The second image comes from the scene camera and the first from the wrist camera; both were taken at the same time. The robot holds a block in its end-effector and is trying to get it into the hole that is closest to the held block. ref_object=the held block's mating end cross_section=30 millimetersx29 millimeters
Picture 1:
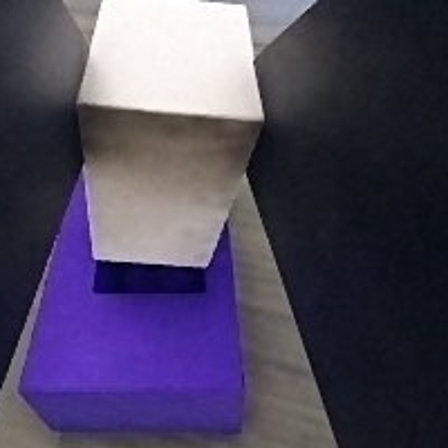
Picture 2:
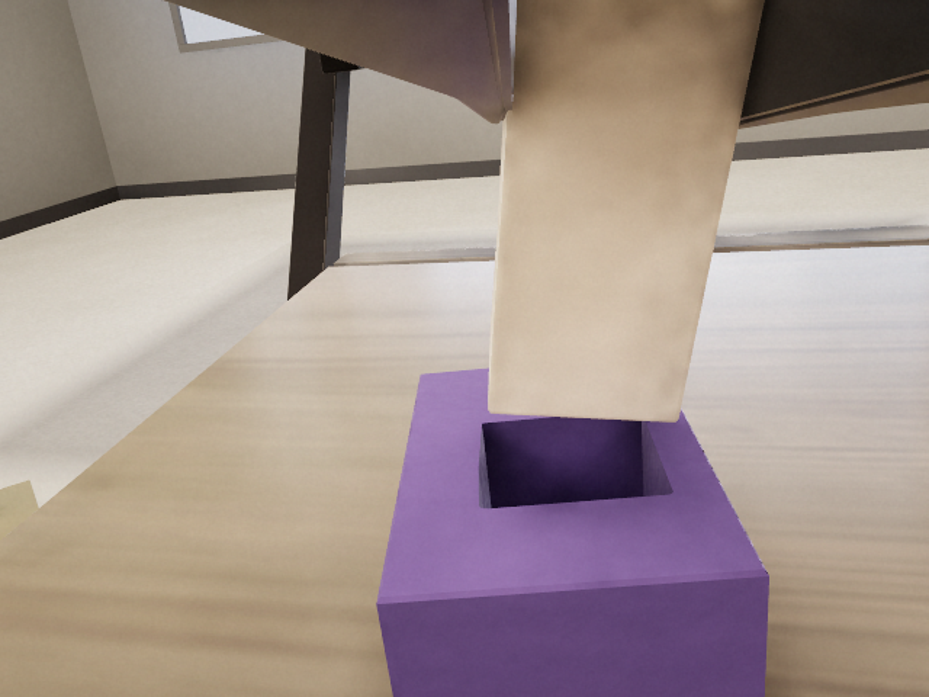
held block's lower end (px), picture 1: (154, 209)
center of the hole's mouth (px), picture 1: (151, 238)
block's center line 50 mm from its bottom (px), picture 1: (173, 93)
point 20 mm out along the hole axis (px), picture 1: (144, 199)
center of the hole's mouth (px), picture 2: (566, 454)
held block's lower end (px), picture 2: (575, 375)
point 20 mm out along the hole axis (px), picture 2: (559, 349)
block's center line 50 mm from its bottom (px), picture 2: (620, 64)
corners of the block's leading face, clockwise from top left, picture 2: (489, 329), (648, 341), (678, 430), (487, 416)
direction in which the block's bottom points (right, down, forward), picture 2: [-0.06, 0.88, 0.48]
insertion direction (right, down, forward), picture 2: [0.11, 0.93, 0.36]
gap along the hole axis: 15.1 mm
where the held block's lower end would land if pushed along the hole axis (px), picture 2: (580, 453)
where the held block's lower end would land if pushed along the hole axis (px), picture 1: (159, 238)

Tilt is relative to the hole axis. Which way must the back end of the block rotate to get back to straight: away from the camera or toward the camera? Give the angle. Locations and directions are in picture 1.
Away from the camera, 9°

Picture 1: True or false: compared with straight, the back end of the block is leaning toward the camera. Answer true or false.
true

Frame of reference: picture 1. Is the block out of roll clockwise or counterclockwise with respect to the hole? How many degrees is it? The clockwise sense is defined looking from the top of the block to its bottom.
clockwise, 1°

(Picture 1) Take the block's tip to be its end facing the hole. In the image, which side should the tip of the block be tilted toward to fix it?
Right

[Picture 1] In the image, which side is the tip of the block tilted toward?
Left
